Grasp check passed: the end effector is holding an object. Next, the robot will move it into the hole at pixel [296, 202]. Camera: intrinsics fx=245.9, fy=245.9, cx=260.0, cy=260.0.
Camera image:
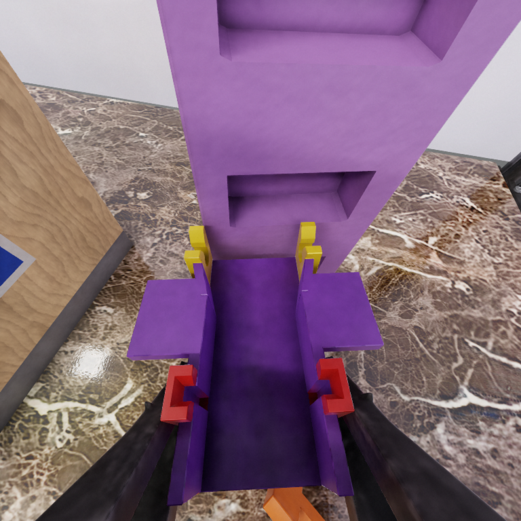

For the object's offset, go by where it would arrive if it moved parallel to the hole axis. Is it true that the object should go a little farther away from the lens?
No
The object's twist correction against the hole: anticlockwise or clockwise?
The twist correction is clockwise.
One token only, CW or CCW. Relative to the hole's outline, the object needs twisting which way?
CW
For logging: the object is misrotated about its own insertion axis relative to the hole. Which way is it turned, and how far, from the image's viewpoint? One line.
counterclockwise 4 degrees
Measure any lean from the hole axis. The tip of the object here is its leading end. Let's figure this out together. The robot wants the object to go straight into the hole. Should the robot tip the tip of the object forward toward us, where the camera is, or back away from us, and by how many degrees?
Forward toward us, 9 degrees.
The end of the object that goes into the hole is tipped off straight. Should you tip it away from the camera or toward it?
toward
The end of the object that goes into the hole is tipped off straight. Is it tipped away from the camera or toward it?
away
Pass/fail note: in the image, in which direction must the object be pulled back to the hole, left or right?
Right
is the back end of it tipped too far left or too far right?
left
